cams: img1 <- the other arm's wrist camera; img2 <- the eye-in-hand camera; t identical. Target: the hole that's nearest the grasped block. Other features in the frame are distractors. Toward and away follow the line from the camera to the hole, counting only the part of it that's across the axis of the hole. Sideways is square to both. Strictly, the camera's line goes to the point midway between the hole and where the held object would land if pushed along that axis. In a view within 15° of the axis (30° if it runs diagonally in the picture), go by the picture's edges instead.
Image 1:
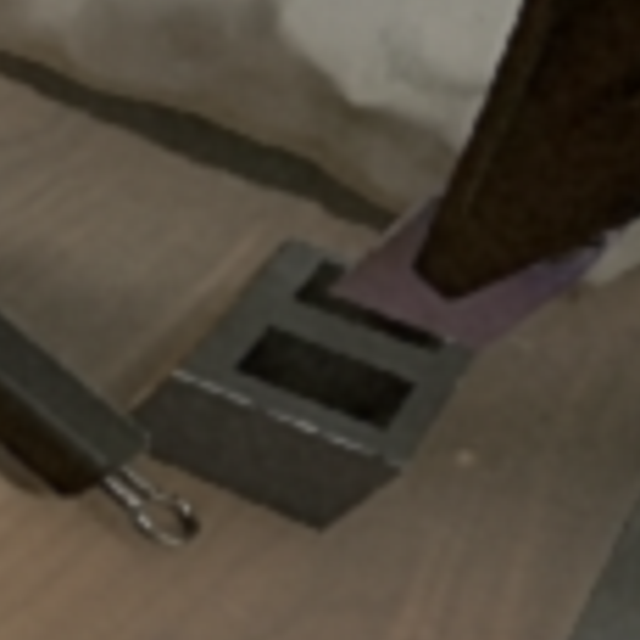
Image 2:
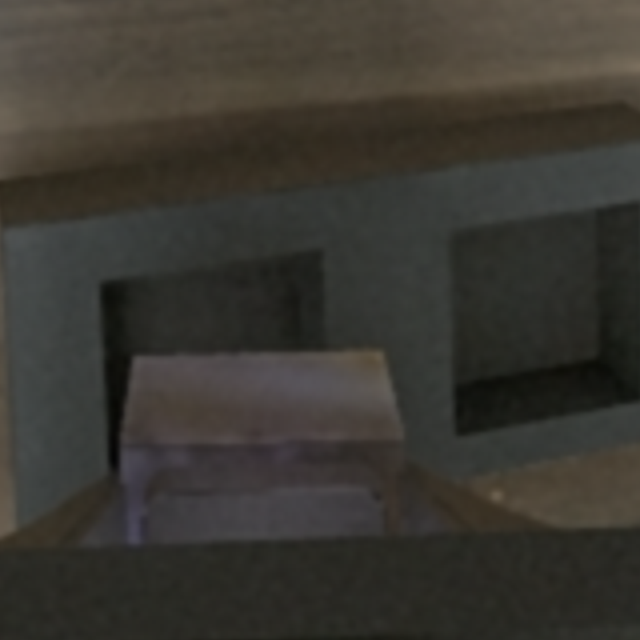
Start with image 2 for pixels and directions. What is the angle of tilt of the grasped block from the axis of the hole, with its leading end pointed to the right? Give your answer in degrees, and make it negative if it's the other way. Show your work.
Leading end at (260, 470)
10 mm back along its center line: (262, 521)
If it were straight, that would be at (282, 518)
The difference has a component of 19.4 px to the left
At about 8.55 px/mm, that's 19.4 / 8.55 = 2.3 mm
Its rear end leans asin(2.3 / 10) = 13° that way, so its leading end points to the right
So: 13
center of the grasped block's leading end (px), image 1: (436, 285)
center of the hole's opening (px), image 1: (325, 376)
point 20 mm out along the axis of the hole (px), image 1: (415, 300)
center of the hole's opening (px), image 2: (218, 374)
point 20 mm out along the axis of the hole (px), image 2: (253, 450)
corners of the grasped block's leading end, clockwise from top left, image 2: (132, 355), (383, 349), (385, 583), (139, 589)
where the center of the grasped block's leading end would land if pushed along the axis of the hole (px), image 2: (217, 377)
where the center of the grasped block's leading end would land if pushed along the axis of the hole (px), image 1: (326, 376)
